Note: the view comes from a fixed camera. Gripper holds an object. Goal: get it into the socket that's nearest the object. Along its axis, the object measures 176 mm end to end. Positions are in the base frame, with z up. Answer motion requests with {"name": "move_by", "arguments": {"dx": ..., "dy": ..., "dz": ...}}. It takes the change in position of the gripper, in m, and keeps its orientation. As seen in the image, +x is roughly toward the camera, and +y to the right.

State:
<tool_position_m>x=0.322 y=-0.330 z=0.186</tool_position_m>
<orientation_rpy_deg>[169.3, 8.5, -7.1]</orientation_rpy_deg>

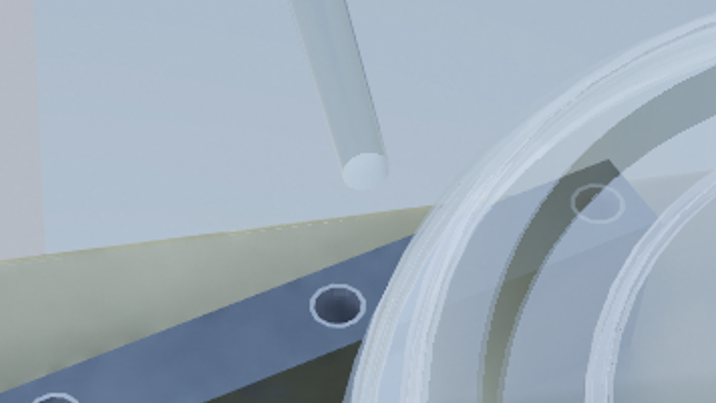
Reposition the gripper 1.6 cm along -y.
{"name": "move_by", "arguments": {"dx": 0.000, "dy": -0.016, "dz": 0.000}}

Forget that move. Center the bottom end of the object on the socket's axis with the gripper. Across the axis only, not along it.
{"name": "move_by", "arguments": {"dx": -0.004, "dy": -0.004, "dz": 0.000}}
